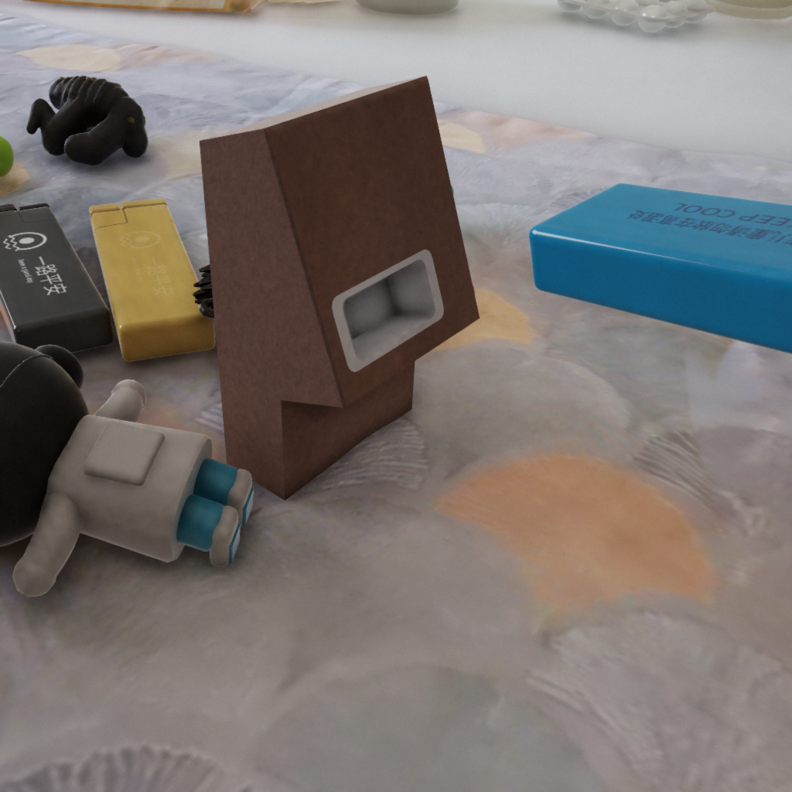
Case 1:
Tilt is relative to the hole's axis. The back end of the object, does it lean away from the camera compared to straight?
No

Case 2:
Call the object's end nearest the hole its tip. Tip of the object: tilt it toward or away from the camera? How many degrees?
Toward, 7°

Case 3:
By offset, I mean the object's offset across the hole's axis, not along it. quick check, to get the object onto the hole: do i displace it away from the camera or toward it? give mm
toward the camera, 2 mm

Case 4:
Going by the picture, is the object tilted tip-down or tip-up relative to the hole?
tip-up

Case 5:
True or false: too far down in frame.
False

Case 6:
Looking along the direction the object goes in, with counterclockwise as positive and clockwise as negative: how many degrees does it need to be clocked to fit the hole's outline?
-3°

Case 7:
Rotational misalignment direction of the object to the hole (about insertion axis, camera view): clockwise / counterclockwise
counterclockwise
